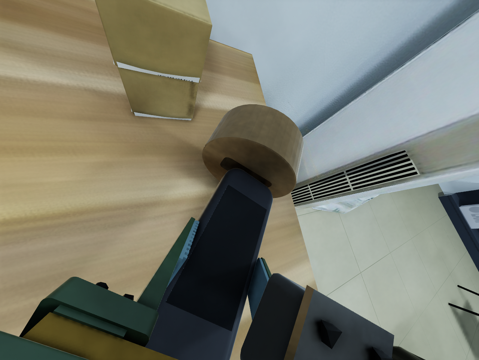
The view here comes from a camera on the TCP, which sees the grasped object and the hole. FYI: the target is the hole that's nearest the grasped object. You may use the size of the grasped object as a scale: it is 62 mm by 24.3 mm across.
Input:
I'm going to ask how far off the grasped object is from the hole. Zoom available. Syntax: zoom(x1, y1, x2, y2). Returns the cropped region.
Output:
zoom(100, 80, 380, 360)
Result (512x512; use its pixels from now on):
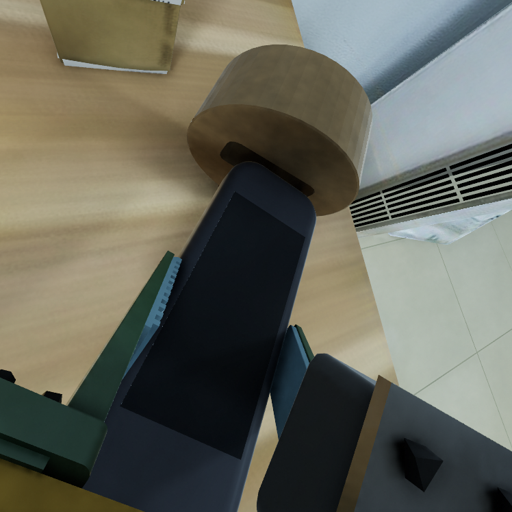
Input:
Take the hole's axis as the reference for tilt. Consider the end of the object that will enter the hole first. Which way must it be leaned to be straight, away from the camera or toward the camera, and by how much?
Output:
Toward the camera, 9°
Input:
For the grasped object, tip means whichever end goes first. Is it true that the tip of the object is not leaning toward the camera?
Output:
Yes
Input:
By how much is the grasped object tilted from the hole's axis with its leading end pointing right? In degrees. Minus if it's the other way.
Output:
2
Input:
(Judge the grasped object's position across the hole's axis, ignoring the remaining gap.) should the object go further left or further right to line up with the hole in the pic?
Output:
further left
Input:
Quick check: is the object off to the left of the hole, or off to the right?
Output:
It's off to the right.
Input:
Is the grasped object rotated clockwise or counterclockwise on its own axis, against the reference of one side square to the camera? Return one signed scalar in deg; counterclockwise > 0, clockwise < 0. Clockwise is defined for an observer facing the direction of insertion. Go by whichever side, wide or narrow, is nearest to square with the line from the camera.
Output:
-18
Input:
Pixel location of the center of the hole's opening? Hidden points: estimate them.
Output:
(267, 173)
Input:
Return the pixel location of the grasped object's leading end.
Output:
(276, 184)
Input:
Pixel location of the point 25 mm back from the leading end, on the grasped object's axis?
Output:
(263, 215)
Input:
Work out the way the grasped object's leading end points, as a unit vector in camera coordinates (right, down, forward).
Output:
[0.35, -0.72, 0.60]
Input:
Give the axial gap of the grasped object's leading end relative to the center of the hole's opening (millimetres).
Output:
4.3
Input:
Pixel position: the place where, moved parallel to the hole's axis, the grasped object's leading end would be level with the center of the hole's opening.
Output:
(278, 179)
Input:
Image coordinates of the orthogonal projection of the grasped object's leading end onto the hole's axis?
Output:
(264, 178)
